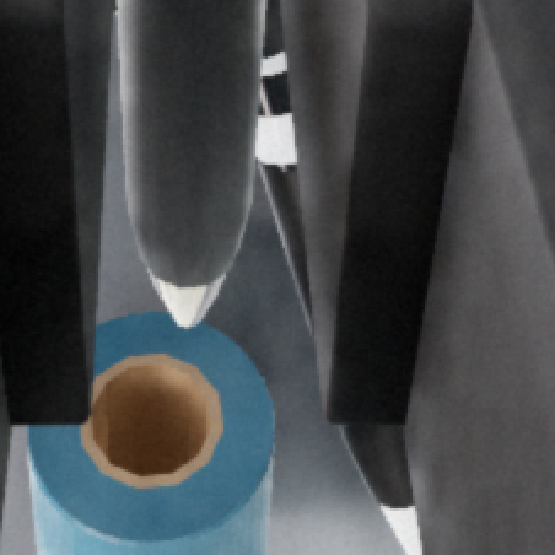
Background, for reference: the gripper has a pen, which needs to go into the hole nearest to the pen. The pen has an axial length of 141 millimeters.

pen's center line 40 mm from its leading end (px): (190, 59)
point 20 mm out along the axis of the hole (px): (149, 289)
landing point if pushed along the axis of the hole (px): (186, 417)
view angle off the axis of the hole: 33 degrees
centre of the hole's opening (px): (150, 417)
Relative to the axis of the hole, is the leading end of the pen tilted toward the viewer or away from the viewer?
away
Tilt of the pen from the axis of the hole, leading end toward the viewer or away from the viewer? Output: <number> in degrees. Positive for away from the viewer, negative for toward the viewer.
10
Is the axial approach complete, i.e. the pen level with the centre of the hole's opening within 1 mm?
no
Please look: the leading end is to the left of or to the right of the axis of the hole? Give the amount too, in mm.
right, 3.7 mm
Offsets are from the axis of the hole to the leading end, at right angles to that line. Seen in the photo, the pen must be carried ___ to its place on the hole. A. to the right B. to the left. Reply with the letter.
B
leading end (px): (187, 317)
